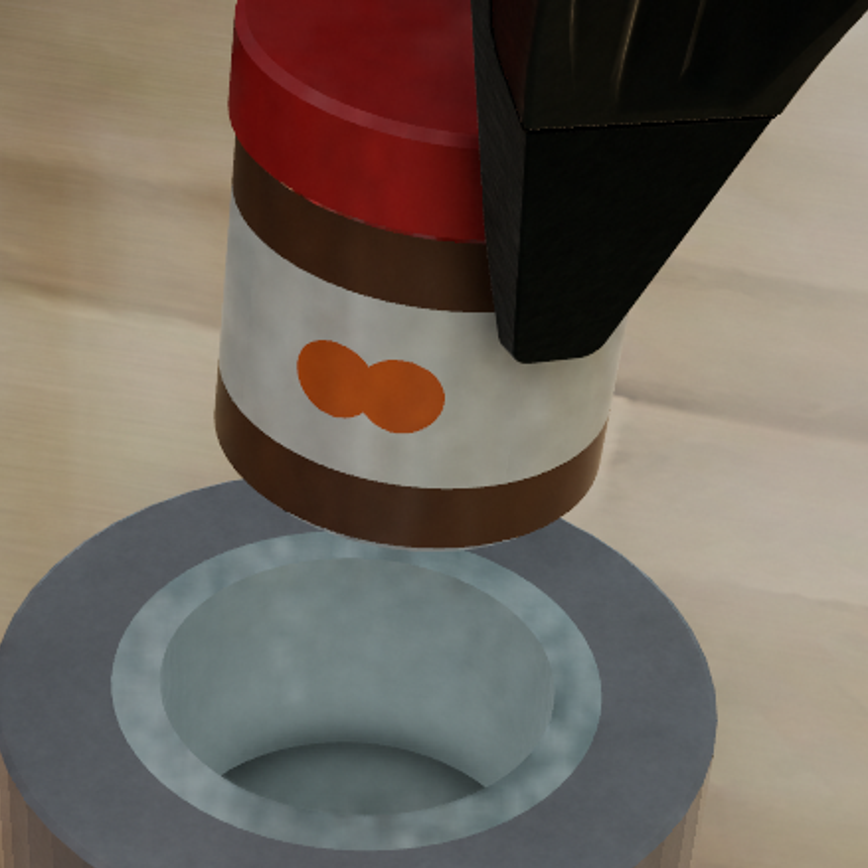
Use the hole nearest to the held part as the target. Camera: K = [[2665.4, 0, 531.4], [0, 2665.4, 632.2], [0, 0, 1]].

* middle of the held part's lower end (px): [407, 443]
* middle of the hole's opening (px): [358, 679]
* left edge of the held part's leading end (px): [218, 422]
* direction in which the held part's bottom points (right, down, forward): [-0.14, 0.77, 0.63]
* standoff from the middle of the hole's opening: 31.0 mm
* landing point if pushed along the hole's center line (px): [394, 651]
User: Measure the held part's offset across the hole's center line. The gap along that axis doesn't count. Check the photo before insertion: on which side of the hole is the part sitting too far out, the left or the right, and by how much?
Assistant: The right, 4.1 mm
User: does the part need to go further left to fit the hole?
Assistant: yes
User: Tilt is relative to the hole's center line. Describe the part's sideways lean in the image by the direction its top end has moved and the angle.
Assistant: Right, 3°
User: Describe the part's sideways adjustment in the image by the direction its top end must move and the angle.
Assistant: Left, 3°
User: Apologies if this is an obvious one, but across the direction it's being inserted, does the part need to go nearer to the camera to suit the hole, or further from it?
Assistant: nearer
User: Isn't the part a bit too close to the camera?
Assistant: No
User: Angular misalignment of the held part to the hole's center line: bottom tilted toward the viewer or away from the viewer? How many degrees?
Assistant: 0 degrees
